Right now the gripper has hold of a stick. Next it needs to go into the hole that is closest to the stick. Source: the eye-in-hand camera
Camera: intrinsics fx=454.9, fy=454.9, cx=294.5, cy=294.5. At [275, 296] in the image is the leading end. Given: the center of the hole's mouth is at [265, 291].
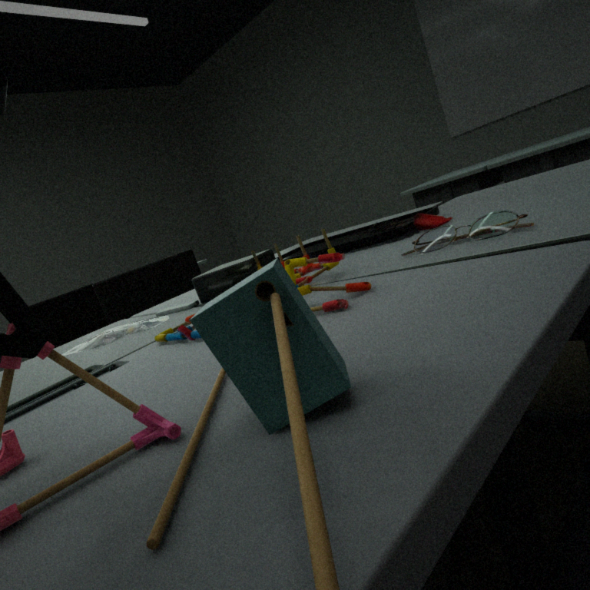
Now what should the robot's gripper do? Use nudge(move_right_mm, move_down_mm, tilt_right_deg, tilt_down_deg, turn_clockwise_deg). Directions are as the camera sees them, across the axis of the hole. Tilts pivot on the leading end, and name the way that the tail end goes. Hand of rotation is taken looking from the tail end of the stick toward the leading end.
nudge(-4.7, -2.6, -8, -14, 0)
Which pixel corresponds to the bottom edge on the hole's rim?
[265, 300]
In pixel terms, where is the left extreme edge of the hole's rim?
[256, 291]
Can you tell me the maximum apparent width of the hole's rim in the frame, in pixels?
18 px
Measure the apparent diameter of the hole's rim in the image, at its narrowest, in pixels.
17 px
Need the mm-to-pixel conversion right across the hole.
2.1
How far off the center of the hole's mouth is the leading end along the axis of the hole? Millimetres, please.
Unclear from nearly end-on: about 0 to 10 mm. A look from the side would help.
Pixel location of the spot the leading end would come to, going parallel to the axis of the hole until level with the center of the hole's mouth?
[275, 296]
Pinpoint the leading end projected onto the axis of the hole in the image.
[265, 291]
